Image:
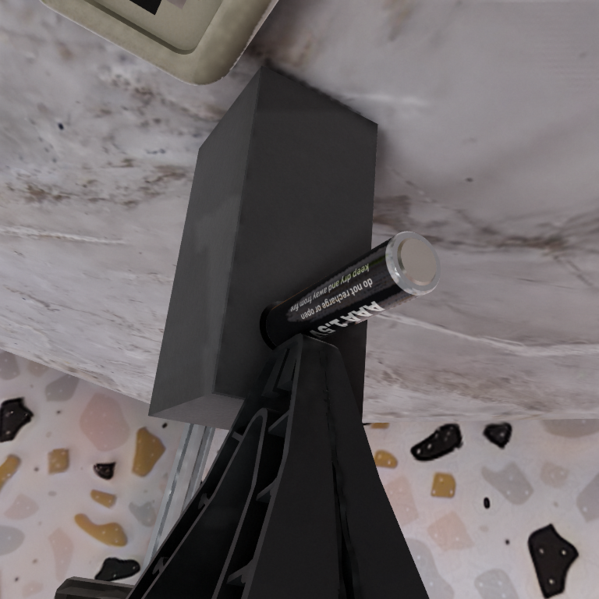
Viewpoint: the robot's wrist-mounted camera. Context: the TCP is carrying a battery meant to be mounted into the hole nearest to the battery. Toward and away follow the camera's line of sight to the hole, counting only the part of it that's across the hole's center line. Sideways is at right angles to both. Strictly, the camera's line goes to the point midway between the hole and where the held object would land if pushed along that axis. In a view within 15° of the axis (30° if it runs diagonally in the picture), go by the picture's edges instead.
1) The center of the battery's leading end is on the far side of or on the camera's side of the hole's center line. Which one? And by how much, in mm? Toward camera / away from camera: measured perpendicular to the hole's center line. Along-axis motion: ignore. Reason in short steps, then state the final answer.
Leading end at [283, 329], hole at [284, 327]
Gap along the axis ≈ 1.8 mm
Pushed straight in, it lands at [279, 331]
Its miss has a component of 6.0 px towards the camera
Scale that way ≈ 3.77 px/mm
Offset = 6.0 / 3.77 = 1.6 mm
Answer: Camera's side, 1.6 mm

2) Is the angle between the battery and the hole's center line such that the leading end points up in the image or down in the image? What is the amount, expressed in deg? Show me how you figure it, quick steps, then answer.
Leading end at [283, 329]
30 mm back along its center line: [363, 288]
If it were straight, that would be at [365, 290]
The difference has a component of 3.0 px up in the image
At about 5.63 px/mm, that's 3.0 / 5.63 = 0.5 mm
Its rear end leans asin(0.5 / 30) = 1° that way, so its leading end points down in the image
Answer: Down, 1°
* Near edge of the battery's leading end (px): [265, 337]
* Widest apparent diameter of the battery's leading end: 45 px
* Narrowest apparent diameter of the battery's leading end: 38 px
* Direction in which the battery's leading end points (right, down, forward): [-0.50, 0.29, 0.82]
